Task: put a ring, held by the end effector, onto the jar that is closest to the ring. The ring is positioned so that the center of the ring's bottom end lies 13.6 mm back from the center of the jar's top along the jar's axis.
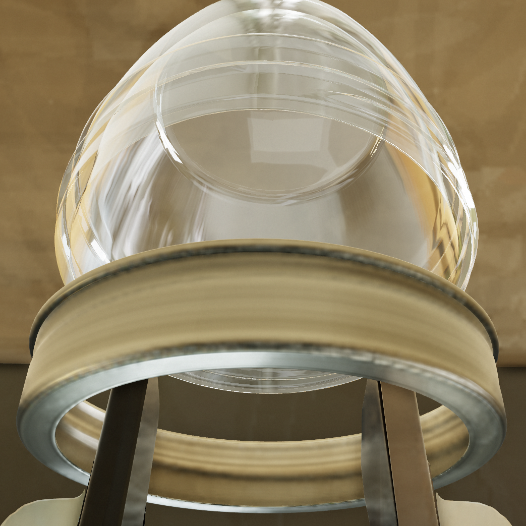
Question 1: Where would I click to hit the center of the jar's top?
(265, 275)
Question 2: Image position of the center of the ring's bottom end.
(267, 366)
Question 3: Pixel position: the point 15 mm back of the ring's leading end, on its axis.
(265, 443)
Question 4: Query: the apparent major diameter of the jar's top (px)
423 px
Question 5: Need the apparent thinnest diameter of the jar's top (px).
297 px
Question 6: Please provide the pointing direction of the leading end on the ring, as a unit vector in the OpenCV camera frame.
[-0.01, -0.79, 0.62]
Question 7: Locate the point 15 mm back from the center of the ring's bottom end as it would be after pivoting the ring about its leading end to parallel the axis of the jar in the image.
(264, 435)
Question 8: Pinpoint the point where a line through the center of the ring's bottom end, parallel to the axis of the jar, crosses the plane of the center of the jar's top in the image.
(268, 313)
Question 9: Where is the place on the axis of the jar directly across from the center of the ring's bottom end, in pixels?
(263, 328)
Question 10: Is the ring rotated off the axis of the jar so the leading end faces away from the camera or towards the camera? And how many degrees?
towards, 11 degrees
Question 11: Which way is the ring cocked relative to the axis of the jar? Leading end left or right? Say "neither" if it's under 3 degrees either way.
neither
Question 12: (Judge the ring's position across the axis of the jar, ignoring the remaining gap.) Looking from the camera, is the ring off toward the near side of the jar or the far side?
Far side
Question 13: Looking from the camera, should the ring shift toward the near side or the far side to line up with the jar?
Near side
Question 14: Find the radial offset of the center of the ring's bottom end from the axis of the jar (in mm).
11.5 mm
